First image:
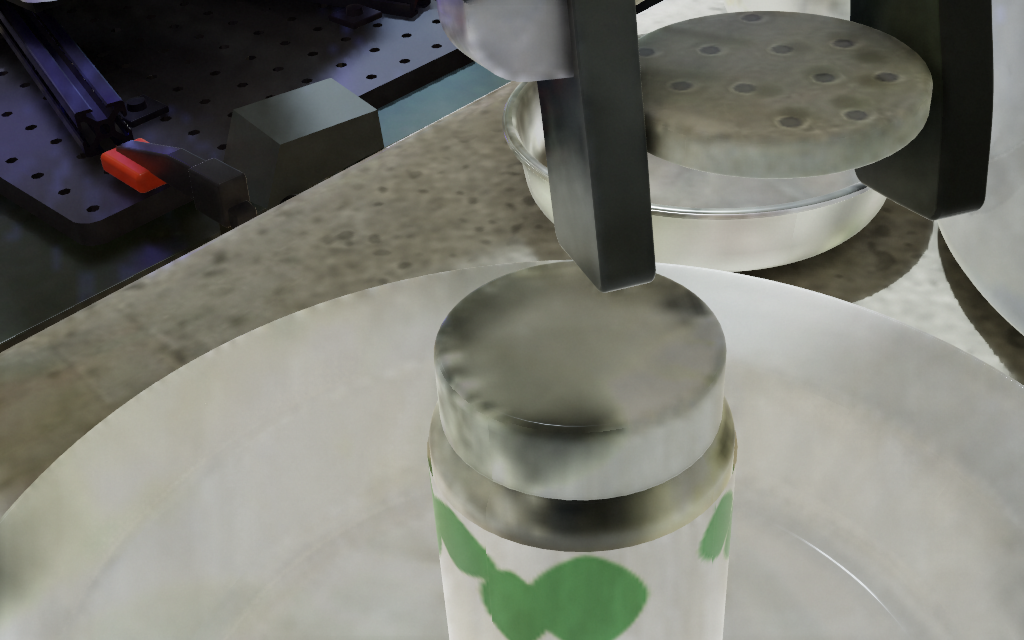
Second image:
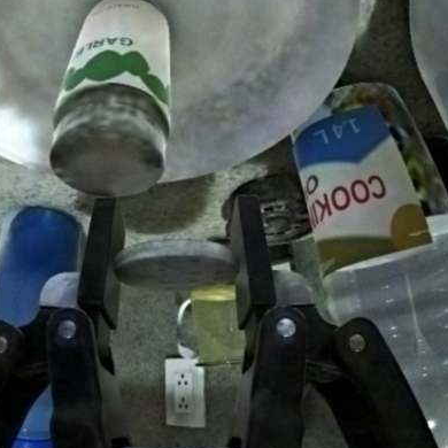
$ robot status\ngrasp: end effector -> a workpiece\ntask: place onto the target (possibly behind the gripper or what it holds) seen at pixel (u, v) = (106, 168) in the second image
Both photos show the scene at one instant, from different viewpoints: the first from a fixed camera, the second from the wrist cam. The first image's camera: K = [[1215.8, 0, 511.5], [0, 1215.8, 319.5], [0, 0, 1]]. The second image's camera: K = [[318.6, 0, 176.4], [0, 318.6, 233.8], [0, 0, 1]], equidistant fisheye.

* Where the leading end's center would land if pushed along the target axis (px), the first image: (747, 321)
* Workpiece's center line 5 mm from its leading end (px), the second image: (176, 277)
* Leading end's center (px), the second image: (176, 262)
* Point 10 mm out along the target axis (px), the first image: (577, 276)
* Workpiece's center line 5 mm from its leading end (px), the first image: (766, 68)

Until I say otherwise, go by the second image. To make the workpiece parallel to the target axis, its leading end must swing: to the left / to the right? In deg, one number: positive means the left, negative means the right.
+1
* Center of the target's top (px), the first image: (578, 336)

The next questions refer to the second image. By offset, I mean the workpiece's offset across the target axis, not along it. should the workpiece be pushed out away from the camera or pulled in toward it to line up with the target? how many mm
pulled in toward the camera, 1 mm

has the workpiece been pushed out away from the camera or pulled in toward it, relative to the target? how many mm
pushed out away from the camera, 1 mm

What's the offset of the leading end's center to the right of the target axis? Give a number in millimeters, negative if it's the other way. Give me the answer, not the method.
+24
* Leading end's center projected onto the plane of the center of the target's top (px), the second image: (174, 173)
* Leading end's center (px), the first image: (764, 105)
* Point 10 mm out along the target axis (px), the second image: (104, 193)
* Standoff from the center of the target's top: 33 mm

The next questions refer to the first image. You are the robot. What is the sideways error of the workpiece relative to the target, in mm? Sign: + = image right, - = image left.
+23 mm

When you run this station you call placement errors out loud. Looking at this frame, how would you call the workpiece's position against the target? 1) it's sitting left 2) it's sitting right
2
